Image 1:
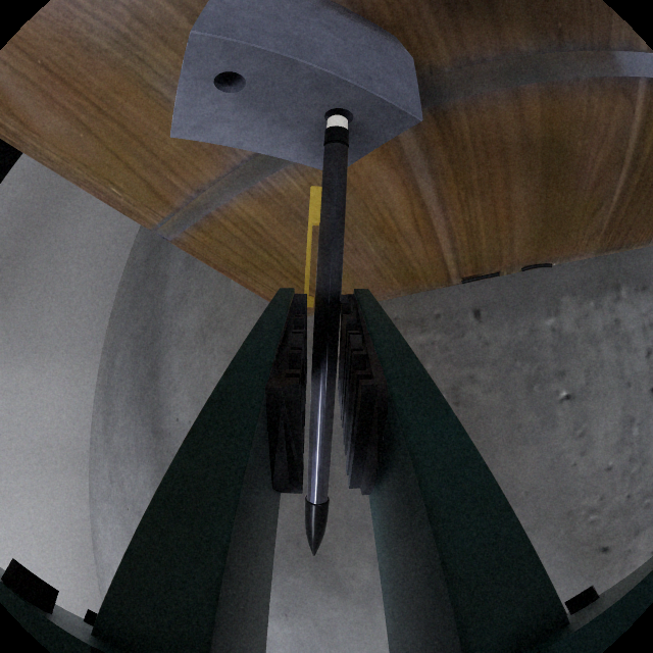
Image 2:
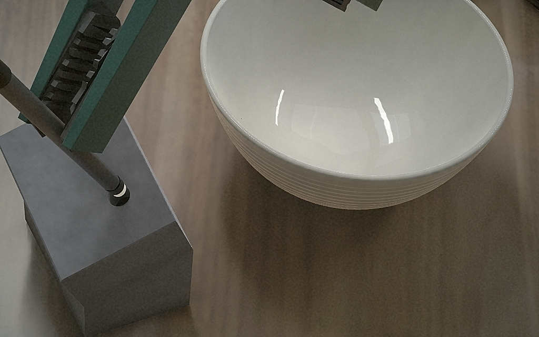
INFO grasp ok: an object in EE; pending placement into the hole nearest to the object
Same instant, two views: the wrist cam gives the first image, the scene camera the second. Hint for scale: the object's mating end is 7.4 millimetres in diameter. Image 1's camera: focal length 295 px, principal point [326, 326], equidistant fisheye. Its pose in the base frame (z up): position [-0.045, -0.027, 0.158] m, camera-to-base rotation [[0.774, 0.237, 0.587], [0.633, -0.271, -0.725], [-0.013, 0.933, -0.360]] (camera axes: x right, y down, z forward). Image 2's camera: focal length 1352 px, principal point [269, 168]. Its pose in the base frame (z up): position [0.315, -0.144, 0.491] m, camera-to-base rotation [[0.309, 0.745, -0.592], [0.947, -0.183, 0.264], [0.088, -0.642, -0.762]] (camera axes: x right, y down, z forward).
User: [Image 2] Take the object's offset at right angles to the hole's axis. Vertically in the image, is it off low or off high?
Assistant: High
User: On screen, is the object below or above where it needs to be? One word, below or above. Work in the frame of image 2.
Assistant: above
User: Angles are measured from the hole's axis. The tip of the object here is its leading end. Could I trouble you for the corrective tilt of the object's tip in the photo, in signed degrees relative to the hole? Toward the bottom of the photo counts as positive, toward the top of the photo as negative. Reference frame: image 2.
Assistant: +5°
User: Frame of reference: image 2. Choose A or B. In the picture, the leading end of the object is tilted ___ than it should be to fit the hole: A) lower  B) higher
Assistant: B
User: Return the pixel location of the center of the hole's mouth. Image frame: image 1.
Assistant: [338, 117]
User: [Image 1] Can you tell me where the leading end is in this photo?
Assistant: [337, 119]
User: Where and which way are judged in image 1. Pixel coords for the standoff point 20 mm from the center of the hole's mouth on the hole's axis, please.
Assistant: [336, 168]
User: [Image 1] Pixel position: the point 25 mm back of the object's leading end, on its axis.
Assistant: [333, 191]
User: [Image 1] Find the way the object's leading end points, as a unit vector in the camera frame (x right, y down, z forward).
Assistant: [0.05, -0.99, -0.11]
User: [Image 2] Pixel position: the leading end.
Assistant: [119, 189]
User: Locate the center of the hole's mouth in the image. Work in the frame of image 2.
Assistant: [118, 195]
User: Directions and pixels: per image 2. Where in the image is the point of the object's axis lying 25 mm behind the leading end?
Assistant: [98, 170]
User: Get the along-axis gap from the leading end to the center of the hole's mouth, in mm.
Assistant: 2.2
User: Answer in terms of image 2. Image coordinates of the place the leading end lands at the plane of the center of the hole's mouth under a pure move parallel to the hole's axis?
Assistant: [120, 191]
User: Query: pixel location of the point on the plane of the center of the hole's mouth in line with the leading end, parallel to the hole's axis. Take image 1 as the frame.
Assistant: [337, 113]
